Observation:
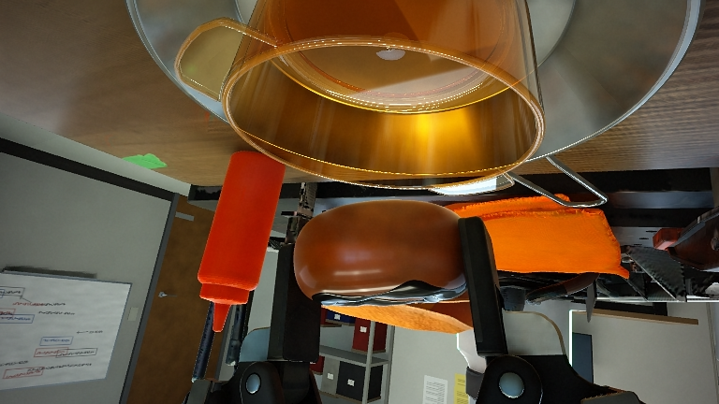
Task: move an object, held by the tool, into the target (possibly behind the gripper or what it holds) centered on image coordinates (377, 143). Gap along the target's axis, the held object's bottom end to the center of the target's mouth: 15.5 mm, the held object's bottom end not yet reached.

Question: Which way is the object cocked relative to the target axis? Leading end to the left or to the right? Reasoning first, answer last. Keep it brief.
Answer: Leading end at (385, 218)
20 mm back along its center line: (387, 276)
If it were straight, that would be at (378, 276)
The difference has a component of 7.9 px to the right
At about 3.01 px/mm, that's 7.9 / 3.01 = 2.6 mm
Its tail end leans asin(2.6 / 20) = 7° that way, so its leading end points to the left
=> Left

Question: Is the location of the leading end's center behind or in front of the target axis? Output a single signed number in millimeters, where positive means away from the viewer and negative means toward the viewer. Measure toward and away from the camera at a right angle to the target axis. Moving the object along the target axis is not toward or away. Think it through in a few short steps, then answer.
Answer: Leading end at (385, 218), target at (377, 143)
Gap along the axis ≈ 15.5 mm
Pushed straight in, it lands at (389, 176)
Its miss has a component of 31.0 px away from the viewer
Scale that way ≈ 1.12 px/mm
Offset = 31.0 / 1.12 = 27.7 mm
=> +27.7

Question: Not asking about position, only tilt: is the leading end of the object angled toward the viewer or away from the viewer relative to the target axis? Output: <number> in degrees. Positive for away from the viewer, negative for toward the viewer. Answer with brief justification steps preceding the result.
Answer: If it were straight, the object would be seen about 78° from end-on
It's seen about 73° from end-on
Its tail end leans 78 - 73 = 5° toward the viewer, so its leading end points away from the viewer
=> +5

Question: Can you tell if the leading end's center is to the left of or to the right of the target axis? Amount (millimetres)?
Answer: 4.9 mm right

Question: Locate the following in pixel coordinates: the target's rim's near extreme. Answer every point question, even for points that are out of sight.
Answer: (382, 47)

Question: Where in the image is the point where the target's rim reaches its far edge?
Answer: (375, 186)

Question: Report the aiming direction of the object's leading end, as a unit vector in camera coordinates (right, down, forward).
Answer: [-0.01, -0.94, 0.33]

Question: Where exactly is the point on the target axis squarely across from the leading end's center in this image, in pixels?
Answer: (371, 195)
